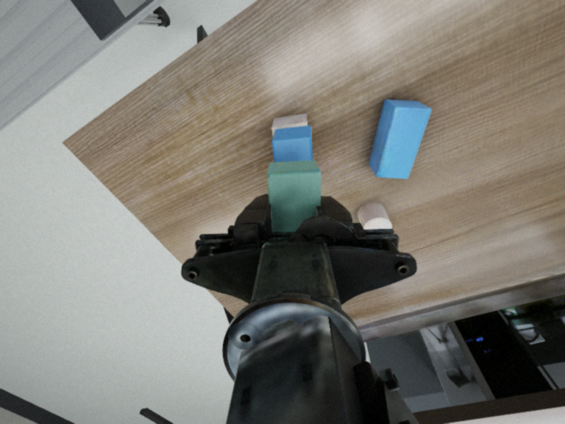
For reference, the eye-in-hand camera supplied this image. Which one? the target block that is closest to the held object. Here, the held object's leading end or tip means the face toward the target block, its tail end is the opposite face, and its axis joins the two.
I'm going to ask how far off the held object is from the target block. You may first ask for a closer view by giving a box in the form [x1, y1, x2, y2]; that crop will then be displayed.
[190, 110, 370, 290]
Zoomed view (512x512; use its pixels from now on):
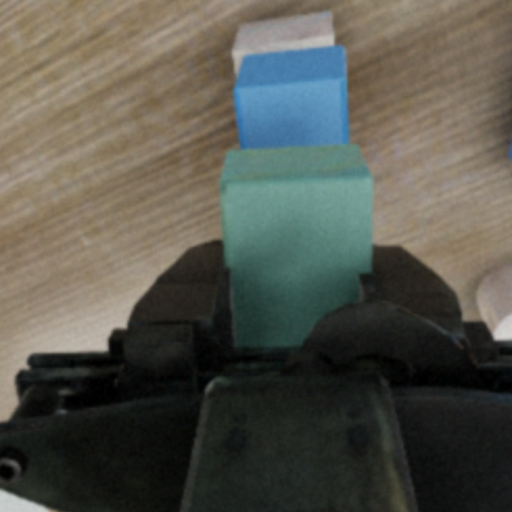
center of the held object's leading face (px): (295, 271)
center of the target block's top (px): (298, 192)
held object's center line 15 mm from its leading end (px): (296, 295)
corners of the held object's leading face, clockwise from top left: (226, 148), (358, 143), (357, 382), (241, 384)
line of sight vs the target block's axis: 26 degrees
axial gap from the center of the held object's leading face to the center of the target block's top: 0.0342 m
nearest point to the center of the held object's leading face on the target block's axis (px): (295, 255)
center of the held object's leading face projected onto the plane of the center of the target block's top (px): (298, 207)
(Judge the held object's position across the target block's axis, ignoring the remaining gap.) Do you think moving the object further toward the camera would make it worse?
No
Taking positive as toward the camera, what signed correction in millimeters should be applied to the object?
+4.5 mm
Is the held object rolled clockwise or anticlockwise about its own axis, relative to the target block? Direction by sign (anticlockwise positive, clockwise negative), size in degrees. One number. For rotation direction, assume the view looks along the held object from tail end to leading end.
-3
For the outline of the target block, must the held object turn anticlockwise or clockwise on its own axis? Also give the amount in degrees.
3 degrees anticlockwise
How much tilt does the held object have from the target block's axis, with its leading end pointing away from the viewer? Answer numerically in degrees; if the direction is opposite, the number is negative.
11
